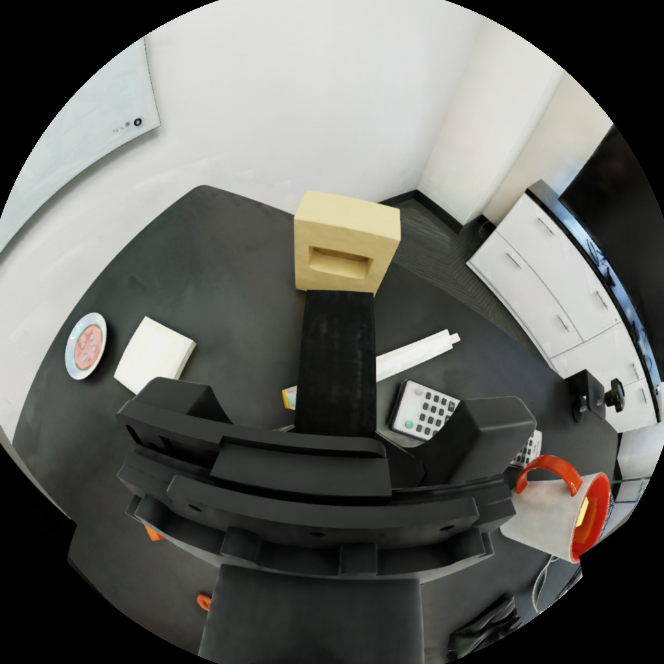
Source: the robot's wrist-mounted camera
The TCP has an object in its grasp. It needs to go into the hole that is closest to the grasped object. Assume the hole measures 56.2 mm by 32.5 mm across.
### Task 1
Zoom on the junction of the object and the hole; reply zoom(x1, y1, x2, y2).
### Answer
zoom(240, 170, 540, 470)
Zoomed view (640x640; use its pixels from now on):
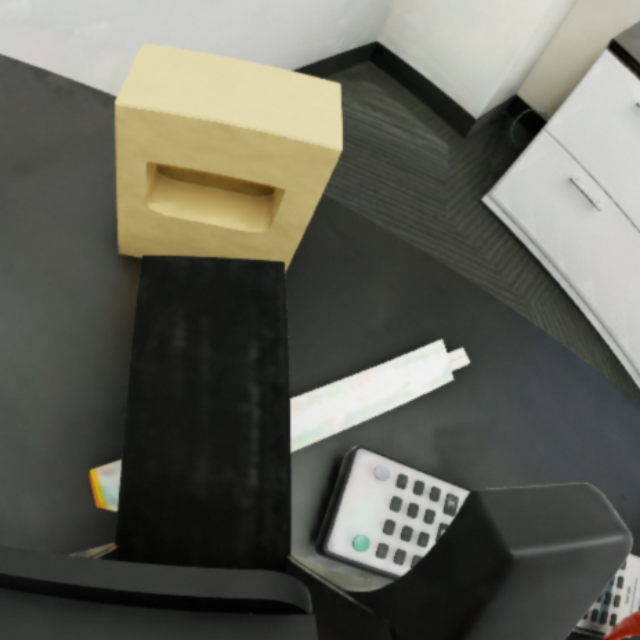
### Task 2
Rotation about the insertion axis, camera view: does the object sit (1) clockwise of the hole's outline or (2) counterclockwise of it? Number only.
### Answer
2
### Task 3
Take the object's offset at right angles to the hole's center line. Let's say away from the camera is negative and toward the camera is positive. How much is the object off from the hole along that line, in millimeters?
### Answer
-6.6 mm
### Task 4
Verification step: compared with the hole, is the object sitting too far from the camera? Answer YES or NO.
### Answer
YES
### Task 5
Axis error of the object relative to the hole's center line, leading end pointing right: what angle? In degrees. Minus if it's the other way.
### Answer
-7
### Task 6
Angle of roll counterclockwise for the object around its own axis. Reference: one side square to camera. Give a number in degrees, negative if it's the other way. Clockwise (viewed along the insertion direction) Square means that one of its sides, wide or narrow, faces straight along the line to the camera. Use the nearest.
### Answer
0
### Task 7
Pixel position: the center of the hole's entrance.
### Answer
[211, 200]
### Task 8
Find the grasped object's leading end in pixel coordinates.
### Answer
[212, 277]
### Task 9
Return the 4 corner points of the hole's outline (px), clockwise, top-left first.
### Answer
[146, 160], [286, 188], [268, 236], [144, 211]
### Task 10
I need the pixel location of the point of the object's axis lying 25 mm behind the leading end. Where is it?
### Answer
[210, 334]
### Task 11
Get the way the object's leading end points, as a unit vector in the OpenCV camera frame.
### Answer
[0.05, -0.90, 0.43]
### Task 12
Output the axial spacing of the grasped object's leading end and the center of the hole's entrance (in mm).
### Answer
33.7
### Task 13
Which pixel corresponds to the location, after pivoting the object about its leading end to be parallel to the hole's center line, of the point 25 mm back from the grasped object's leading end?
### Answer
[202, 333]
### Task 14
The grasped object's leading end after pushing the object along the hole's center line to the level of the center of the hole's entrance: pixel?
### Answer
[224, 212]
